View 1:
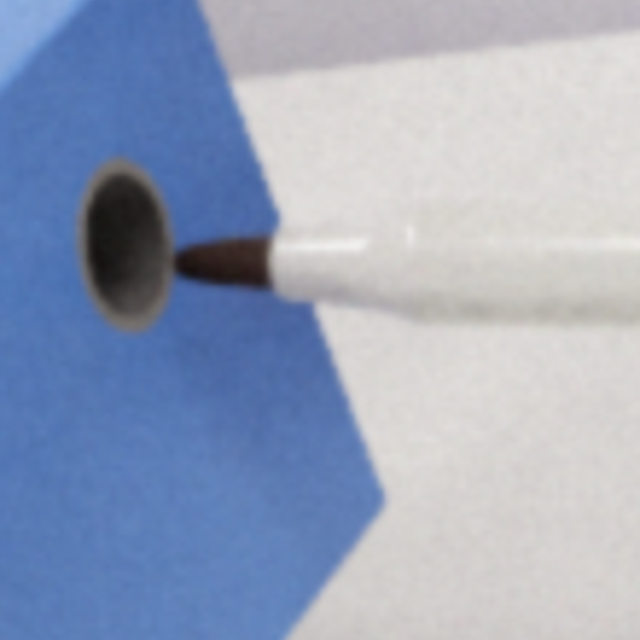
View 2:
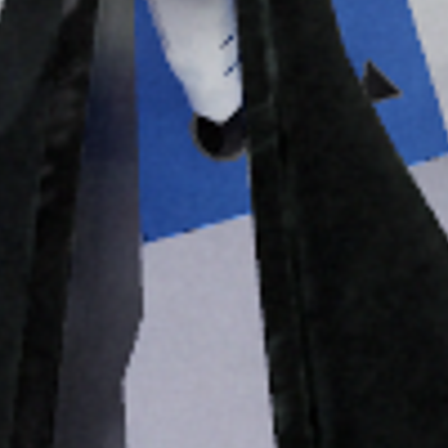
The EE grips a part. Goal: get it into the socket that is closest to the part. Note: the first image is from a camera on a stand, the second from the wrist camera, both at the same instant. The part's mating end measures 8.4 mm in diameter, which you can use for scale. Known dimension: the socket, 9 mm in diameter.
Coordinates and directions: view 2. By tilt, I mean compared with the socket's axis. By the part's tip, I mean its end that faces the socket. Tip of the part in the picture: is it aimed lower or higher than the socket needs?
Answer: lower

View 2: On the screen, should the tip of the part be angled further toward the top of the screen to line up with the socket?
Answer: Yes

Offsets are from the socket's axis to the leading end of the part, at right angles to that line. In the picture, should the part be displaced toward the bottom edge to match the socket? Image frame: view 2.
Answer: Yes

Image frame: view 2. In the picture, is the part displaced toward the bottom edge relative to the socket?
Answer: No

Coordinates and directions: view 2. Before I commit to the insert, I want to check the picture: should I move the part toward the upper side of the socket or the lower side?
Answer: Move it toward the lower side in the picture.

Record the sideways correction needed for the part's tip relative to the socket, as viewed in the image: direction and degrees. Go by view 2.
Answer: Left, 13°

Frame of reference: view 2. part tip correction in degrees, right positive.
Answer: -13
